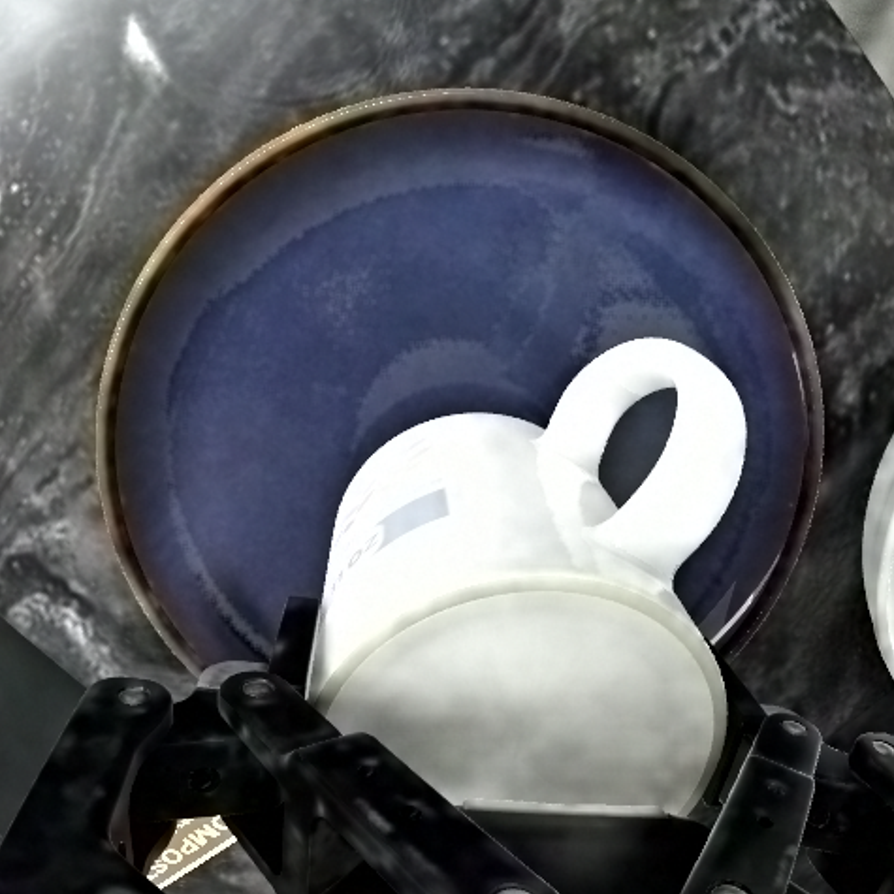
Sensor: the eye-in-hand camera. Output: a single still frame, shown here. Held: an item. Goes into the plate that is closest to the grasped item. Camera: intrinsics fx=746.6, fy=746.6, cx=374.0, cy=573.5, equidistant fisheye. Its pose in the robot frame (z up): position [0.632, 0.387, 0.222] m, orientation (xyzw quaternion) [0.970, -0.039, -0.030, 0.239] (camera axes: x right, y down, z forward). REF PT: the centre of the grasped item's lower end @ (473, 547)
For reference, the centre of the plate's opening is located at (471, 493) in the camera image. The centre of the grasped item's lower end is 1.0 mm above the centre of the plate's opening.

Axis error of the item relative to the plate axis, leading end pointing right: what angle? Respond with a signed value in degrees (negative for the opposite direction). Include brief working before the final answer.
Leading end at (473, 547)
50 mm back along its center line: (493, 639)
If it were straight, that would be at (489, 640)
The difference has a component of 4.2 px right
At about 4.3 px/mm, that's 4.2 / 4.3 = 1.0 mm
Its rear end leans asin(1.0 / 50) = 1° that way, so its leading end points left
=> -1
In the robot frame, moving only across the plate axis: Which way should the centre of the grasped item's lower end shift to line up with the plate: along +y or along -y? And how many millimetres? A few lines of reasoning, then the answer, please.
Move right ≈ 2.6 mm, along [0.99, 0.14, 0.00]
Move to the far side ≈ -16.2 mm, along [0.14, -0.99, 0.00]
y: 2.6 × 0.14 + -16.2 × -0.99 = 16.4 mm
=> +y, 16.4 mm
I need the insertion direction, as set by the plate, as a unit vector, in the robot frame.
[0.00, 0.00, -1.00]
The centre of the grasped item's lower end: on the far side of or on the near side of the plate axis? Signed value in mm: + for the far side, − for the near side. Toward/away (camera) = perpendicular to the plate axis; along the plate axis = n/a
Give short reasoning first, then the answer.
Leading end at (473, 547), plate at (471, 493)
Gap along the axis ≈ 1.0 mm
Pushed straight in, it lands at (473, 545)
Its miss has a component of 51.6 px to the far side
Scale that way ≈ 3.18 px/mm
Offset = 51.6 / 3.18 = 16.2 mm
=> 16.2
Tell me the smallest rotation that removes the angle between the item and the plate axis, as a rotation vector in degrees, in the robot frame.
[0, -1, 0]
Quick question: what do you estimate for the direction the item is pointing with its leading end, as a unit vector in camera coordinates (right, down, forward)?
[0.02, -0.46, 0.89]
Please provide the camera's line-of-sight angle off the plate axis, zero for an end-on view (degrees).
22°
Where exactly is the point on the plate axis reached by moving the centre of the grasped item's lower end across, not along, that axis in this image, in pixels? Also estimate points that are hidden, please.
(472, 494)
